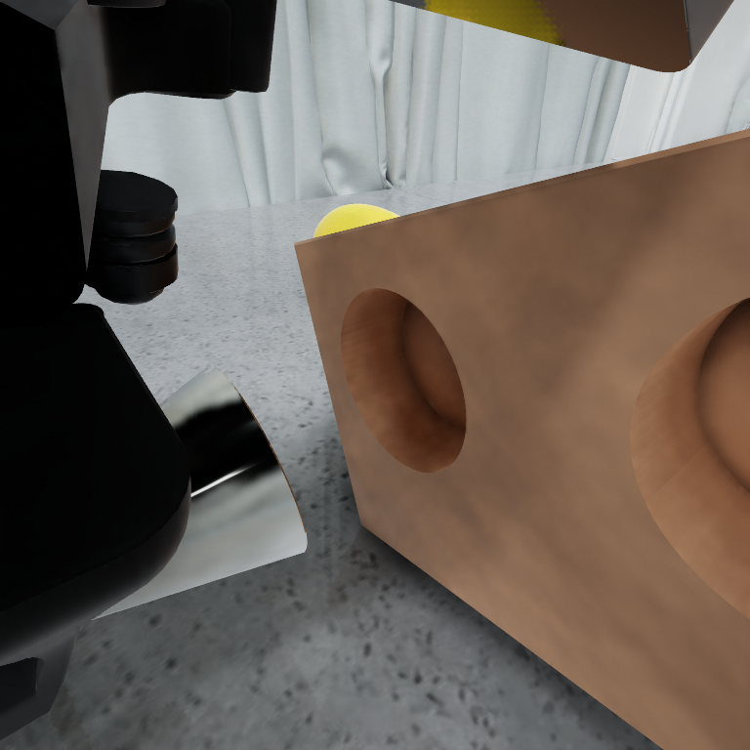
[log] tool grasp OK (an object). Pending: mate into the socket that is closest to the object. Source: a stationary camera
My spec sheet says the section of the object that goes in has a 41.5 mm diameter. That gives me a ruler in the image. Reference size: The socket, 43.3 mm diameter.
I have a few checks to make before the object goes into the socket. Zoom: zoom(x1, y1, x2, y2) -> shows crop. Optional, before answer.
zoom(140, 240, 550, 650)
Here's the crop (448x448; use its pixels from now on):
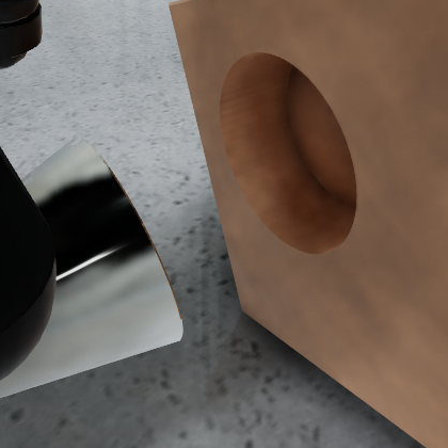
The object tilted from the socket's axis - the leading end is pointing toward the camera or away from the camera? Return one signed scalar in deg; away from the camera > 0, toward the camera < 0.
-3.0
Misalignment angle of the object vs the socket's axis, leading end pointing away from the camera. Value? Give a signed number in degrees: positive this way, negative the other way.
-3.0
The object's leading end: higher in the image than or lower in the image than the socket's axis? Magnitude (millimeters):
lower, 3 mm
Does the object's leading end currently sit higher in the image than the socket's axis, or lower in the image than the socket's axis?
lower
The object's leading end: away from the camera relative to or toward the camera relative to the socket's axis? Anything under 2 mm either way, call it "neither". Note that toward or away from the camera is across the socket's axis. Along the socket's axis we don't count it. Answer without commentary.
away
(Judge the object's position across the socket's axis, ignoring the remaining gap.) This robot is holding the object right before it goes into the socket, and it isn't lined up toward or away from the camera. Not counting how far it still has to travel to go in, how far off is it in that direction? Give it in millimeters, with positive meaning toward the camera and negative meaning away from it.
-8 mm
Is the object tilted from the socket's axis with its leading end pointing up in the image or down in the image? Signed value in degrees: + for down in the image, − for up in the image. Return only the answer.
-3.9
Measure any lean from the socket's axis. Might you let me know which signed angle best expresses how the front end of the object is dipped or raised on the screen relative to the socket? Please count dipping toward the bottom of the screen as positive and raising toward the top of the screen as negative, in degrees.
-3.9°
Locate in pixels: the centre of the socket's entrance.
(278,156)
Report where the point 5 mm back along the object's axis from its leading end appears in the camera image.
(99,252)
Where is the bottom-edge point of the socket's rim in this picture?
(320,254)
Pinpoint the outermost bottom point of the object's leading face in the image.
(175,339)
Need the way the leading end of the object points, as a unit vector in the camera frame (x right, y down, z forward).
[0.79, -0.40, 0.47]
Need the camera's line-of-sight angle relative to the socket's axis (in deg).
57.5°
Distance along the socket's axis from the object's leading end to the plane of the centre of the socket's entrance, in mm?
33 mm
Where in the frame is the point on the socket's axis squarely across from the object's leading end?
(129,220)
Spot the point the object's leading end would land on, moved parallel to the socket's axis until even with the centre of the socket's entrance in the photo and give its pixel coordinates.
(264,176)
